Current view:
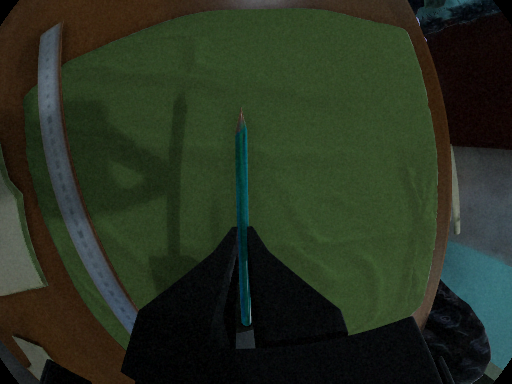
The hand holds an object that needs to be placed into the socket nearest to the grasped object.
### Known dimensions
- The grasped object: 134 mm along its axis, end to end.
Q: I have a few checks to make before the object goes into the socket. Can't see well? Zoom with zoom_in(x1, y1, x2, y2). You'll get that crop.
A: zoom_in(200, 270, 300, 370)
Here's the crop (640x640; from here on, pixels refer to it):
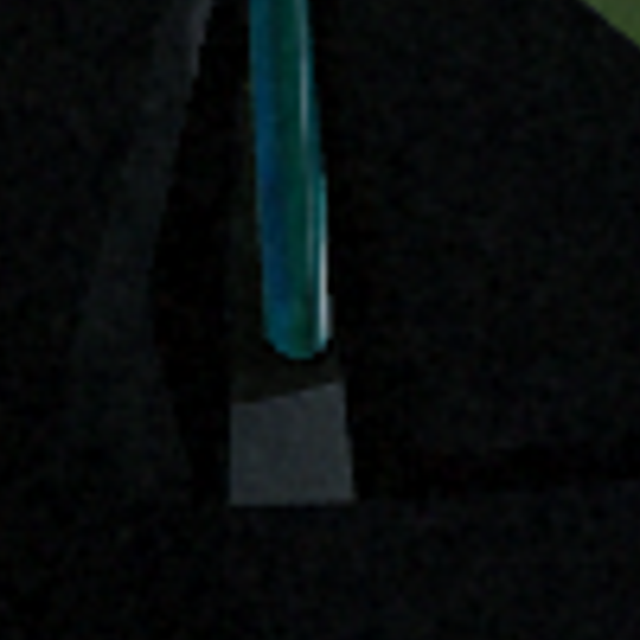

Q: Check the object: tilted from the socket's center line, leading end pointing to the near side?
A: yes

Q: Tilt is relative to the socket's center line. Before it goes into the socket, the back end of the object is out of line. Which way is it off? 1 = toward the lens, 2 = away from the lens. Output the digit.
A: 2

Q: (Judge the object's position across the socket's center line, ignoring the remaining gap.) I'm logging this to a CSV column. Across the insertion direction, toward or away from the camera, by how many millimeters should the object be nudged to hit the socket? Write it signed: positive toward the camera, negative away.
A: -2.6

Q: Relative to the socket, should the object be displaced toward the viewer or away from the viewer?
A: Away from the viewer

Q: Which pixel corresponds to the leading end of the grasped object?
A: (297, 338)

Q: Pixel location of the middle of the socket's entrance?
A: (300, 339)

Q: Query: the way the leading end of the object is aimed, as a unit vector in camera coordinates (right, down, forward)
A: [0.02, 1.00, 0.08]

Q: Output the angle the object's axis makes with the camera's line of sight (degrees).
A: 50

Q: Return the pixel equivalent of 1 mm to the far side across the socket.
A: 6.3

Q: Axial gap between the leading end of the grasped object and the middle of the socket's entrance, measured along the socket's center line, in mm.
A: 2.7 mm

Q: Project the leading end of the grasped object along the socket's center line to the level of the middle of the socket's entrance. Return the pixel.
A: (298, 356)

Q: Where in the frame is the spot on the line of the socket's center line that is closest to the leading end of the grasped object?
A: (299, 322)
